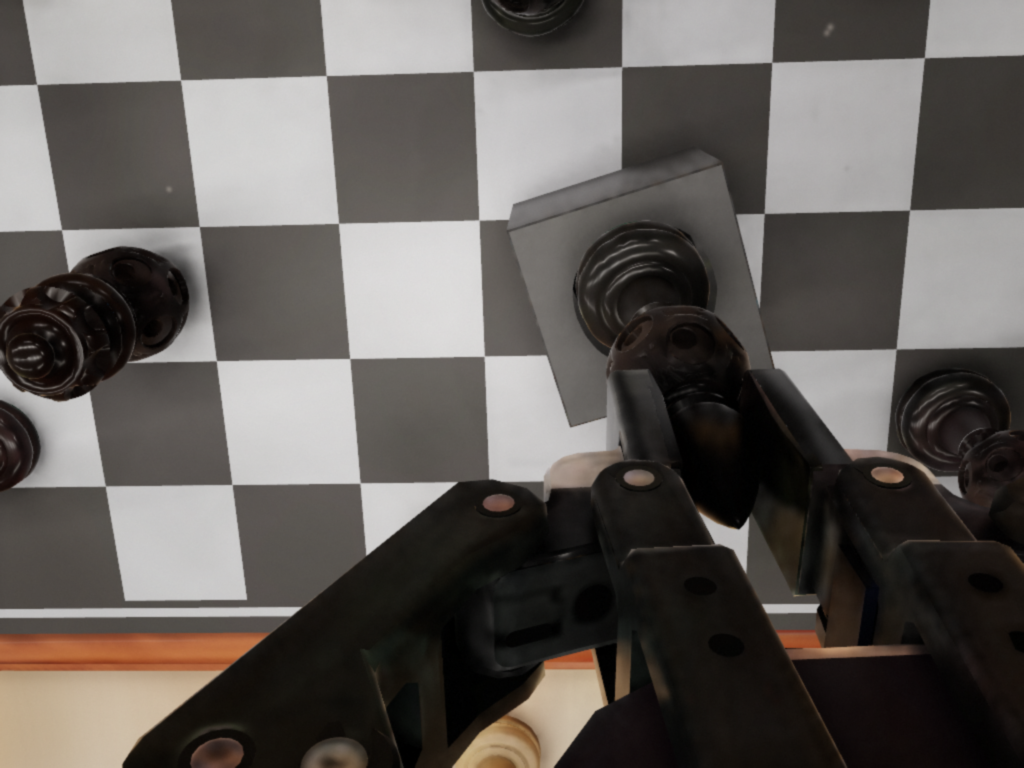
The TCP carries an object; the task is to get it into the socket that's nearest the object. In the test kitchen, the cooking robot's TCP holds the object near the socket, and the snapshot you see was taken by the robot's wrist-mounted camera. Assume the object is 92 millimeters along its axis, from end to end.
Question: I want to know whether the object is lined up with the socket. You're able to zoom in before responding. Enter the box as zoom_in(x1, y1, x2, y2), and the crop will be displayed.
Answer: zoom_in(420, 0, 960, 540)
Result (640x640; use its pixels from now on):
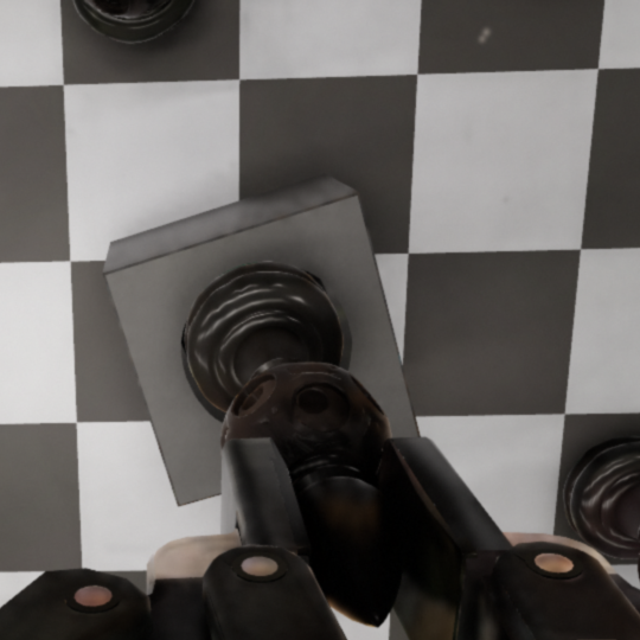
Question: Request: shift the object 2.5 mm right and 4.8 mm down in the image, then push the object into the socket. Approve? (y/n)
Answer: No. Swing the object's tail end 4° left and 12° up in the image, pivoting on its leading end. Then make that move, and guide it straight in.
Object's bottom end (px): (257, 331)
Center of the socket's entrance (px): (266, 350)
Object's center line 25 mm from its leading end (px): (279, 389)
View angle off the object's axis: 26°
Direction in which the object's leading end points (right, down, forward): [-0.04, -0.50, 0.87]
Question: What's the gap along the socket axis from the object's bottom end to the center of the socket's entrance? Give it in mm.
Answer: Unclear from nearly end-on: roughly 0 to 23 mm. A look from the side would settle it.
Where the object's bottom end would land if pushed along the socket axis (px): (255, 326)
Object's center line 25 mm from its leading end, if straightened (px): (269, 361)
